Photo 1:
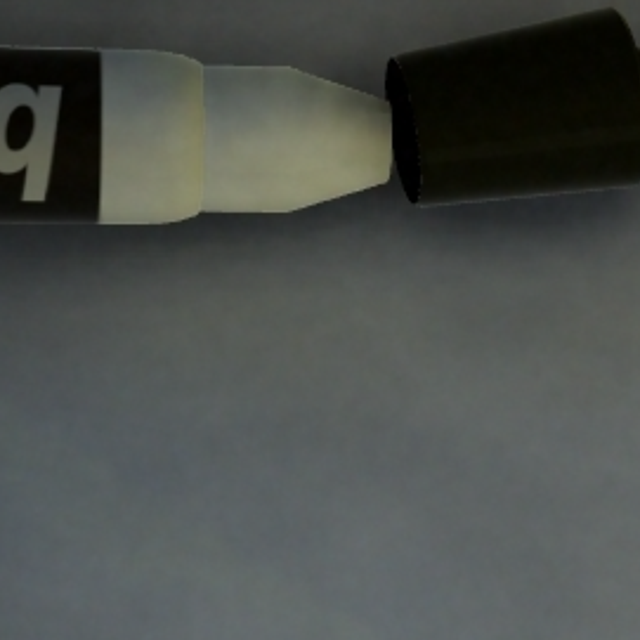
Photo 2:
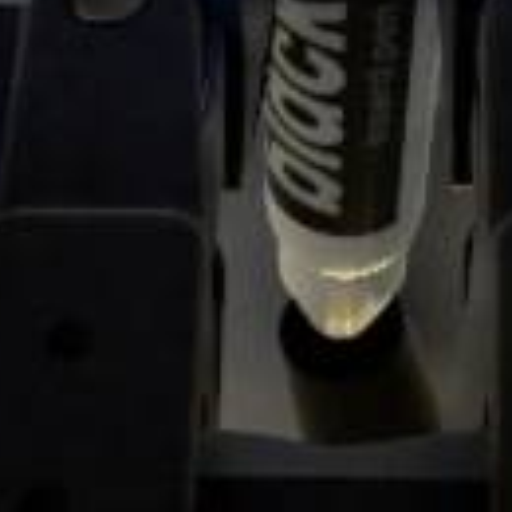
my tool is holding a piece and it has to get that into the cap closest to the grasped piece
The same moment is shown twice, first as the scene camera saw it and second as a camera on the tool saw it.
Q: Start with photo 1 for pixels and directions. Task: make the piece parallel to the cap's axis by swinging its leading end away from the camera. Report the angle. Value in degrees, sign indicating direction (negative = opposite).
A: 5
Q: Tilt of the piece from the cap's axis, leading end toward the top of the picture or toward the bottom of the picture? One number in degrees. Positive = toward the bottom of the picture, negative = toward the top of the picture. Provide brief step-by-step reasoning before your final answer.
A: Leading end at [388, 141]
30 mm back along its center line: [84, 136]
If it were straight, that would be at [90, 189]
The difference has a component of 53.2 px toward the top of the picture
At about 10.22 px/mm, that's 53.2 / 10.22 = 5.2 mm
Its tail end leans asin(5.2 / 30) = 10° that way, so its leading end points toward the bottom of the picture
So: 10
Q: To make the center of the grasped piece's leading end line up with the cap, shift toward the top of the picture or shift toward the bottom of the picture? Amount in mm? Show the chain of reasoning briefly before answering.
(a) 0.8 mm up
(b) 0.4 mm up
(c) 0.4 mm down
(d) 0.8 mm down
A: Leading end at [388, 141], cap at [405, 131]
Gap along the axis ≈ 1.6 mm
Pushed straight in, it lands at [404, 139]
Its miss has a component of 7.8 px toward the bottom of the picture
Scale that way ≈ 10.1 px/mm
Offset = 7.8 / 10.1 = 0.8 mm
So: a
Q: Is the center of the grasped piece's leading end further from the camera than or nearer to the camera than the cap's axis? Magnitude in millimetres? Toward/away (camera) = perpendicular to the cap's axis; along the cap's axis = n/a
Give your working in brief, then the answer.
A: Photo 1: leading end at [388, 141], cap at [405, 131]
Photo 2: leading end at [340, 306], cap at [341, 325]
Let g be the gap along the axis, d the offset away from photo 1's camera, and s the offset downward in photo 1
s ≈ 0.8 mm
In photo 1 it looks 1.9 mm out along the axis: 0.98 g + 0.18 d = 1.9
In photo 2 it looks 0.6 mm across the axis (right is positive): 0.79 d - 0.61 s = 0.6
Solving: g = 1.7 mm, d = 1.4 mm
So: Further, 1.4 mm
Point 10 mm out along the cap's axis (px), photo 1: [306, 146]
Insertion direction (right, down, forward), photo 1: [0.96, -0.17, 0.20]
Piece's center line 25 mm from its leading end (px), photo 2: [345, 185]
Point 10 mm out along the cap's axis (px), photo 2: [326, 277]
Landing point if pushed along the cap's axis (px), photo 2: [343, 314]
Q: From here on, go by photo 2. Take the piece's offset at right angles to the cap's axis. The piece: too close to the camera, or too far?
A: Too far
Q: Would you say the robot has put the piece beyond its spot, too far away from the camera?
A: Yes
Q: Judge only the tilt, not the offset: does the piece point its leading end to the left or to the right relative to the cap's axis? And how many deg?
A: Left, 10 degrees
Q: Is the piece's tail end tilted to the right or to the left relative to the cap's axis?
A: Right
